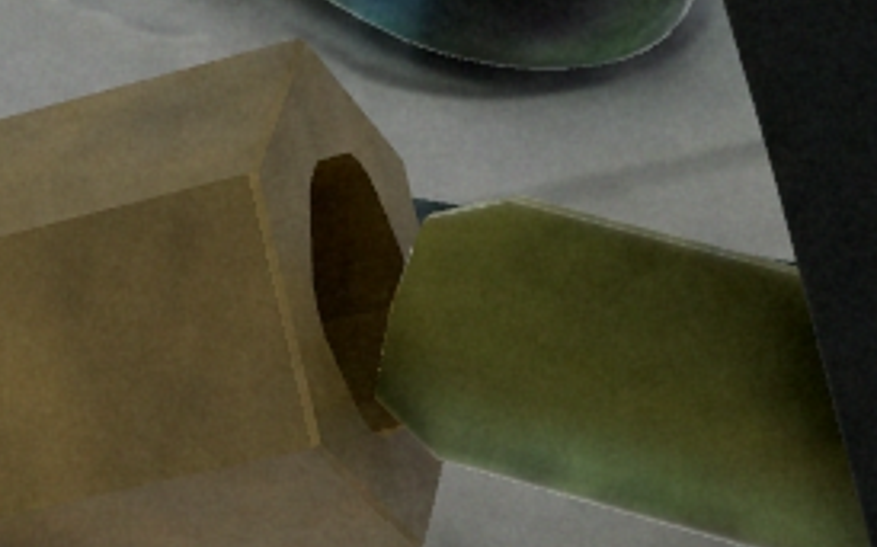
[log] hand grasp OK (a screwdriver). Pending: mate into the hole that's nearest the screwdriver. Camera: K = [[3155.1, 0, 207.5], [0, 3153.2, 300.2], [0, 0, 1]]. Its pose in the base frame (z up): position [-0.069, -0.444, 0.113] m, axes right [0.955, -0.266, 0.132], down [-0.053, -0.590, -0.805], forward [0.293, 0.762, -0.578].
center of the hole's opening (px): (365, 292)
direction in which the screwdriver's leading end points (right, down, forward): [-0.95, -0.27, 0.15]
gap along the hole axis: 0.0029 m
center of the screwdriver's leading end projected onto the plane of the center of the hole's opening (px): (352, 310)
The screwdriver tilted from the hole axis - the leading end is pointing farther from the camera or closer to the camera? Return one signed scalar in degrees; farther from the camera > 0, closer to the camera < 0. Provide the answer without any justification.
-12.2
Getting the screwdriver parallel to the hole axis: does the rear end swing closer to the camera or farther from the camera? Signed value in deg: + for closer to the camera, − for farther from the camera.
+12.2
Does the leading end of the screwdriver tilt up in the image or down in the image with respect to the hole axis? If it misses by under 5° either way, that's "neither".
up
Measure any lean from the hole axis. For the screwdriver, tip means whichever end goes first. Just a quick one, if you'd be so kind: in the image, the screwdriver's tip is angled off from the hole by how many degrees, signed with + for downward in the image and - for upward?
-28.8°
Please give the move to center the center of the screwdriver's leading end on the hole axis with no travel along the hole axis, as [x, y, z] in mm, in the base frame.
[2.0, 3.0, -0.7]
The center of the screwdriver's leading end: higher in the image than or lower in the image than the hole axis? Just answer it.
lower
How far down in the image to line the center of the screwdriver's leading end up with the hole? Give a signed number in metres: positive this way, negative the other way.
-0.0011
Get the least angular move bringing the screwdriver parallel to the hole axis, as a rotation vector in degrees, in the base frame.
[-16, -26, 4]
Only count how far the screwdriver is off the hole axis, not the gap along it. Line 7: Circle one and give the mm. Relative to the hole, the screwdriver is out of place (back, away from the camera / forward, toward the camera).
Forward, toward the camera, 3.5 mm
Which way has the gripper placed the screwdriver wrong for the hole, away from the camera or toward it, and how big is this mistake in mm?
Toward the camera, 3.5 mm.
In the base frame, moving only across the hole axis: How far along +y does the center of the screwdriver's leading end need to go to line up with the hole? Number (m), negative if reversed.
+0.0030
